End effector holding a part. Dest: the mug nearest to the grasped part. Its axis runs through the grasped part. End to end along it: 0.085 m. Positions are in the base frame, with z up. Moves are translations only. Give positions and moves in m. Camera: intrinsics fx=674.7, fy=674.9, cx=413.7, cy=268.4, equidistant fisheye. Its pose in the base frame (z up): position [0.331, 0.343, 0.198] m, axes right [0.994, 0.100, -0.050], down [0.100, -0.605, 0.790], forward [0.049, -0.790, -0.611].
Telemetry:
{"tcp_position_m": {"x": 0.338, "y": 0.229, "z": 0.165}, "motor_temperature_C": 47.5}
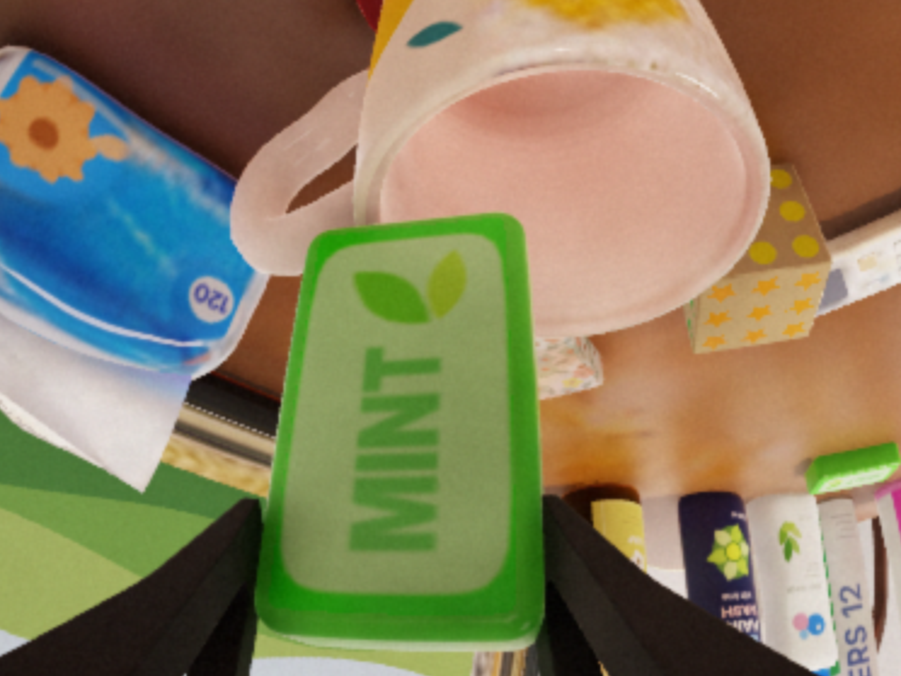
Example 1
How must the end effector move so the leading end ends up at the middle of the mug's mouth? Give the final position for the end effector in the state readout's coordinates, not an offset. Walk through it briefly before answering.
Now at {"x": 0.338, "y": 0.229, "z": 0.165}
Move by {"x": 0.031, "y": 0.010, "z": -0.001}
x: 0.338 + 0.031 = 0.369
y: 0.229 + 0.010 = 0.239
z: 0.165 - 0.001 = 0.164
=> {"x": 0.369, "y": 0.239, "z": 0.164}
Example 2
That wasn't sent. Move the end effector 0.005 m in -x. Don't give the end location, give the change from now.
{"x": -0.005, "y": 0.000, "z": 0.000}
